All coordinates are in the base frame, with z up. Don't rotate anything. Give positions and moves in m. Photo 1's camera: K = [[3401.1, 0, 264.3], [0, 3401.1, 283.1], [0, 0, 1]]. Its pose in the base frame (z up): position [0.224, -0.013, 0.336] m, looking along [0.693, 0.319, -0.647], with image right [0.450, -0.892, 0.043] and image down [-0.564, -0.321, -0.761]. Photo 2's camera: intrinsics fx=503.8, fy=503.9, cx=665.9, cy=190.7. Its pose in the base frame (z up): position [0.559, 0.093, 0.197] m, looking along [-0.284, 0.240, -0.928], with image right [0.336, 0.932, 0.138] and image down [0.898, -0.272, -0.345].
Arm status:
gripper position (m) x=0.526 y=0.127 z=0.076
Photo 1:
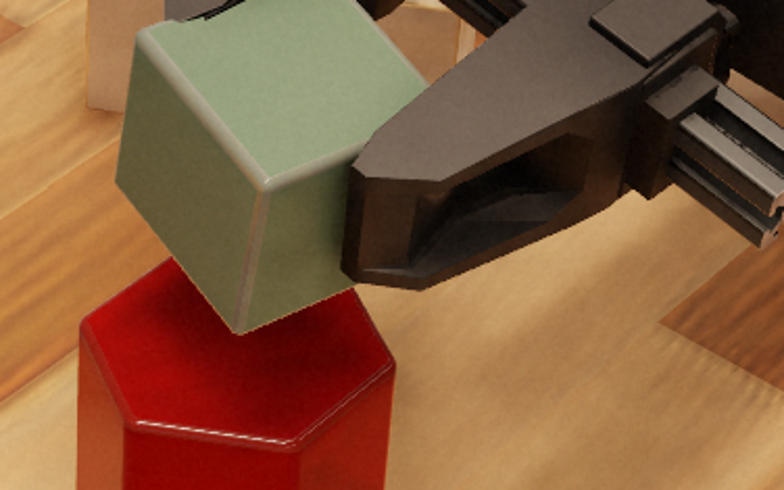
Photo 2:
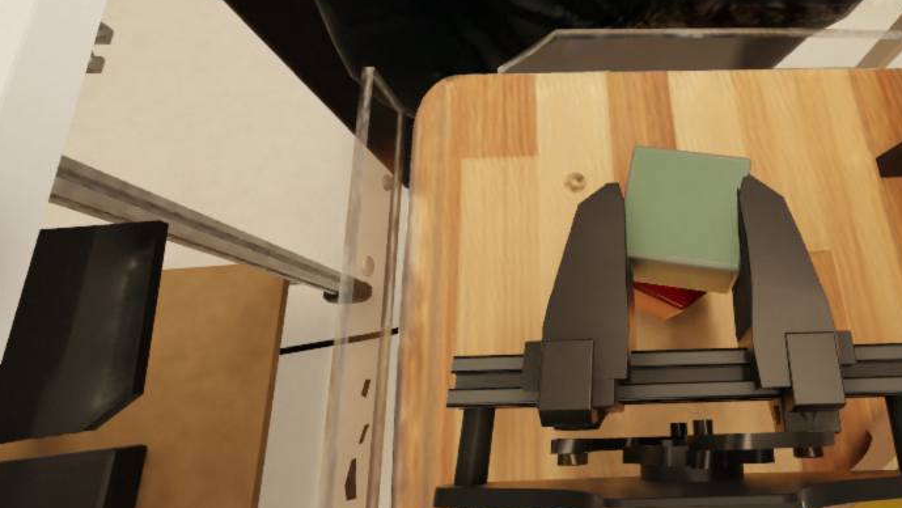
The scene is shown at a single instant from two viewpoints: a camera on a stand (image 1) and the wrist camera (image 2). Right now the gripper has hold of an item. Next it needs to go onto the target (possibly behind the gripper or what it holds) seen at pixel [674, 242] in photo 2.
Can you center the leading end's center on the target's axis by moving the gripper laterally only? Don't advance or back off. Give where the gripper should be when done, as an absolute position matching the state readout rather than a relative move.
x=0.523 y=0.128 z=0.076
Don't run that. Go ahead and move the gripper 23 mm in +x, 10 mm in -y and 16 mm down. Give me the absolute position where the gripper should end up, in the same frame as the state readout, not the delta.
x=0.549 y=0.117 z=0.060
